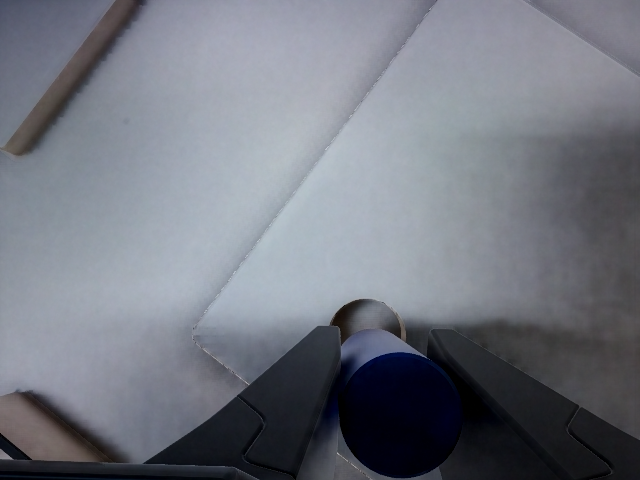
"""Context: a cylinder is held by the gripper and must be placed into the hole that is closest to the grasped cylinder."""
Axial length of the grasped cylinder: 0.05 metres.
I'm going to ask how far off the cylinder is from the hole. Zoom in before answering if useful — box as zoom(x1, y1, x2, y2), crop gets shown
zoom(220, 220, 480, 480)
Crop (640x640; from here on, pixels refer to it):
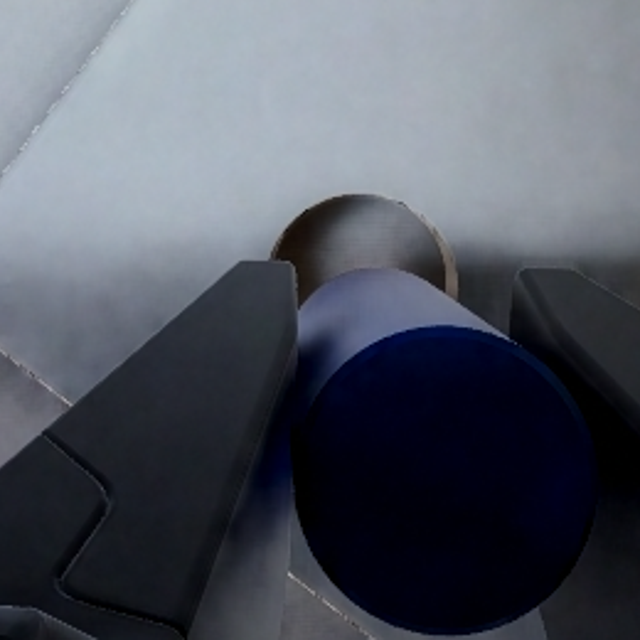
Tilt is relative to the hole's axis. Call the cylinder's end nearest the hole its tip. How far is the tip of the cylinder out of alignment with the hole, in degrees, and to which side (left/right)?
2.5 degrees, left
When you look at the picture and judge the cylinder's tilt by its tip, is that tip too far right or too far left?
The tip is too far left.
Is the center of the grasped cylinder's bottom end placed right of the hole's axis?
yes
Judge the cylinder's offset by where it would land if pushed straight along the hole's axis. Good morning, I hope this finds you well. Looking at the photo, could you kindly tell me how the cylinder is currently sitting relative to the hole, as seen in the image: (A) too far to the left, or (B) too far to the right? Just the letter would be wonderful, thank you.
B
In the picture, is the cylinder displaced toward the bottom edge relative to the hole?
Yes
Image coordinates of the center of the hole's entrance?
[360, 290]
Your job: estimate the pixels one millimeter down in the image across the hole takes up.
11.5
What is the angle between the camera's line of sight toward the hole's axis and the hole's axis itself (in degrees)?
4.6
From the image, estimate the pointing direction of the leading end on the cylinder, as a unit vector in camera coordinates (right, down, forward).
[0.02, 0.08, 1.00]
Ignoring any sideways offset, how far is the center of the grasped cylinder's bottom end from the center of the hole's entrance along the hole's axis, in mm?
Can't tell exactly from nearly end-on: about 0 to 8 mm. A look from the side would settle it.
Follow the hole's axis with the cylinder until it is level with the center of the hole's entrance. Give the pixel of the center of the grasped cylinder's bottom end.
[377, 358]
